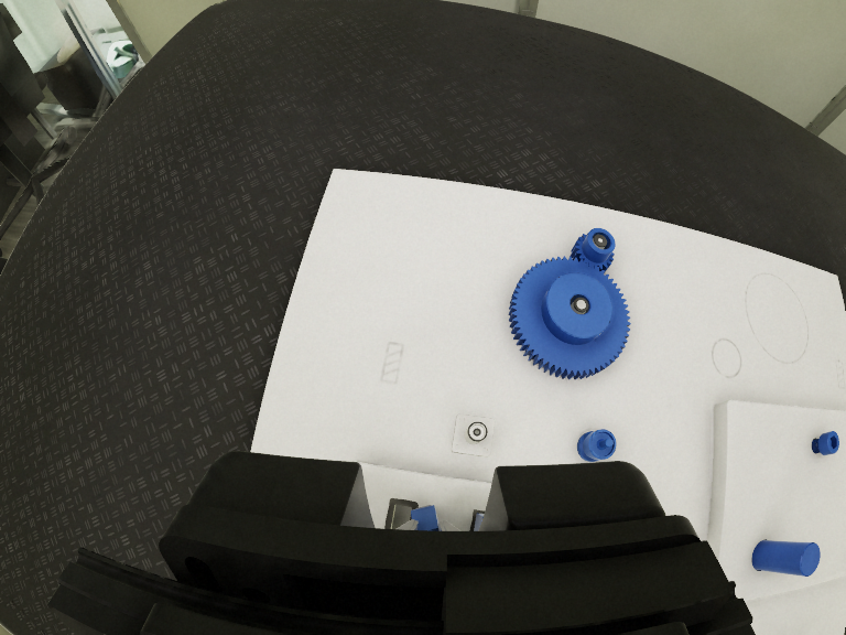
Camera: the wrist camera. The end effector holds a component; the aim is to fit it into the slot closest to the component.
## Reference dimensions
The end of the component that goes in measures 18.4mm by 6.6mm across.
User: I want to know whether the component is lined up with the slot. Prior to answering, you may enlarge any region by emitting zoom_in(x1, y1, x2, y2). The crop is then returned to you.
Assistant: zoom_in(390, 470, 520, 600)
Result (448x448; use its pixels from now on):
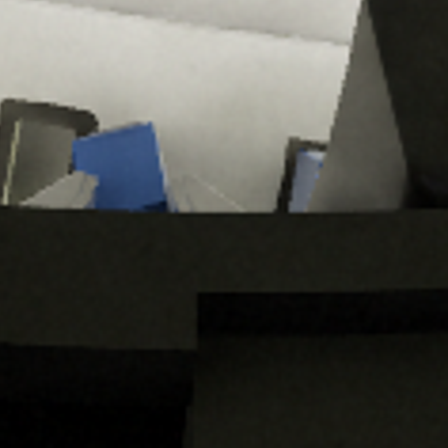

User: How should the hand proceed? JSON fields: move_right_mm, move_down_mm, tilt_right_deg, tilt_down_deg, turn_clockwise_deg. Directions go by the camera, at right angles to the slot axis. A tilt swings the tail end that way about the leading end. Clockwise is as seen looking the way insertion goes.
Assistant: {"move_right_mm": -12.2, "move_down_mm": 0.6, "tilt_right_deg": 0, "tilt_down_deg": -7, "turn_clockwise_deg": 23}

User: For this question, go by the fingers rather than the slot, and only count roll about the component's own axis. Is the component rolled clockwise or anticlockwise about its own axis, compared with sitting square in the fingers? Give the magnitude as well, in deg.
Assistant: 15° anticlockwise

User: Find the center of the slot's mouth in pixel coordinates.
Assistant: [33, 199]

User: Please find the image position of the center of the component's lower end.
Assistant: [133, 196]

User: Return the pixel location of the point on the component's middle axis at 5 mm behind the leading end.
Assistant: [134, 206]

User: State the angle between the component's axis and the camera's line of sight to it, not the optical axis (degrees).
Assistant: 13

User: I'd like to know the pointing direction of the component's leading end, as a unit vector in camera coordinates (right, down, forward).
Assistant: [0.01, 0.25, 0.97]

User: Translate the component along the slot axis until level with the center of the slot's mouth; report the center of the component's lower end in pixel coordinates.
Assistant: [133, 195]

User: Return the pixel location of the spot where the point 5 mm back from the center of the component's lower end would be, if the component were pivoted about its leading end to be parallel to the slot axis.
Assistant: [134, 201]
